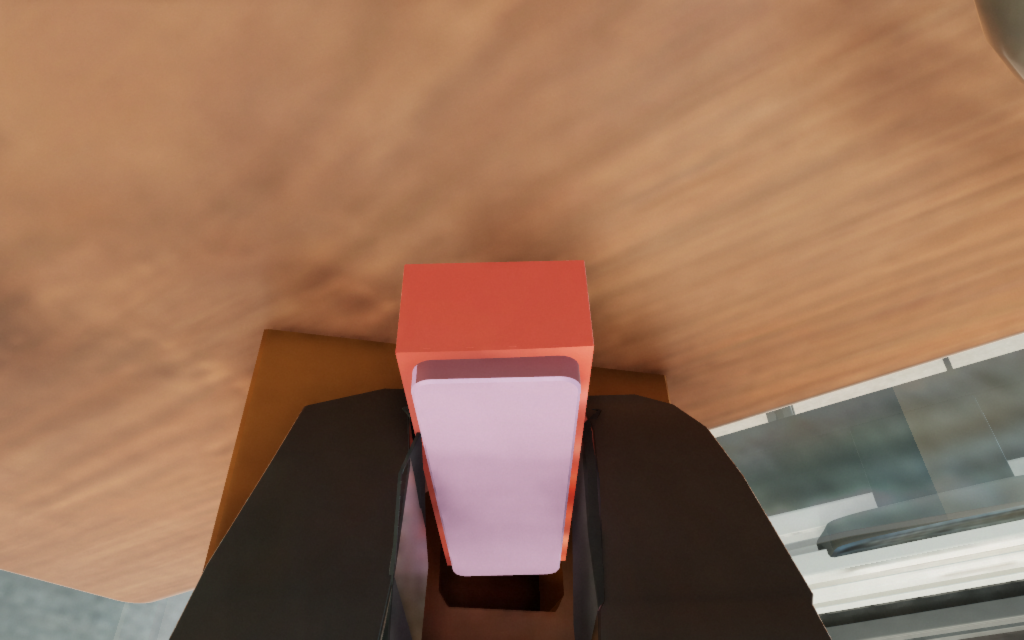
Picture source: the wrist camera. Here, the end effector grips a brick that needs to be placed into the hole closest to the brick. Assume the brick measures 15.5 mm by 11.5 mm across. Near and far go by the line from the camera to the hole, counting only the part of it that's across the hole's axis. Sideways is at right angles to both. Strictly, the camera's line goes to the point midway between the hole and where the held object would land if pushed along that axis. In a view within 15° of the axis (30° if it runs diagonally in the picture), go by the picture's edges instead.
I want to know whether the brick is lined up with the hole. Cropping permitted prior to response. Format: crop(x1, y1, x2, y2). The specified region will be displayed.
crop(280, 140, 780, 640)
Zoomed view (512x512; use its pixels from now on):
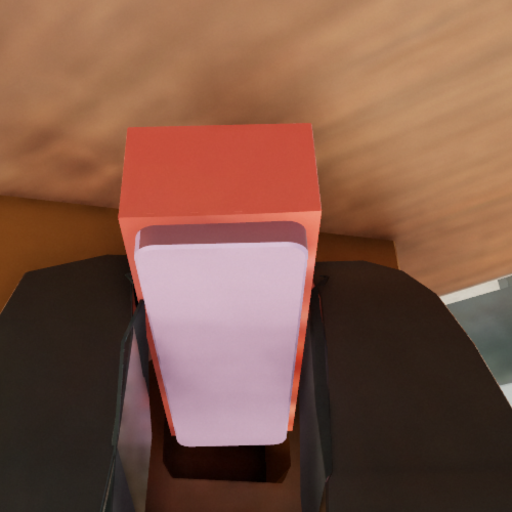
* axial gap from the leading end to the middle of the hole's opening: 3 mm
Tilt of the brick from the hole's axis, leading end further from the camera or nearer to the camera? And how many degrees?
7° further
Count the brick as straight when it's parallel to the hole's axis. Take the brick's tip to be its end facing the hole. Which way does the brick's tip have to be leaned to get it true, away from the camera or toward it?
Toward
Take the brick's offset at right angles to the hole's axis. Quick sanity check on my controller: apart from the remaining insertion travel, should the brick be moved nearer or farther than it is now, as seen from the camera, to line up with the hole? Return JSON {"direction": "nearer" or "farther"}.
{"direction": "nearer"}
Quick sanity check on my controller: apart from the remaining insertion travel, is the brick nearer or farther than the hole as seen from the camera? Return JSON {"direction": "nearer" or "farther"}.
{"direction": "farther"}
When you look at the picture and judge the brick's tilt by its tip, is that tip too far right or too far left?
The tip is too far right.
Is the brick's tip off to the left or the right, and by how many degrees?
The right, 11°
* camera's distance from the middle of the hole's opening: 10.1 cm
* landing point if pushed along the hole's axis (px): (226, 413)
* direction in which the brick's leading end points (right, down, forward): [0.01, 0.62, 0.79]
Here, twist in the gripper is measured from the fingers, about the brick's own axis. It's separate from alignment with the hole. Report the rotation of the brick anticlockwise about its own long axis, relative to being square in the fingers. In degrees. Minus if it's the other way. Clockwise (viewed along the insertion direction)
+1
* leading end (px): (231, 404)
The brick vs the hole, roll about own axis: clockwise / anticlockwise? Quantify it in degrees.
0°
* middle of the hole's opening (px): (227, 430)
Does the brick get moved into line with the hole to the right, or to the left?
right
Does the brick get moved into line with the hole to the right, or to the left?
right
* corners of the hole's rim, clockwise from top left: (166, 379), (286, 388), (292, 483), (161, 477)
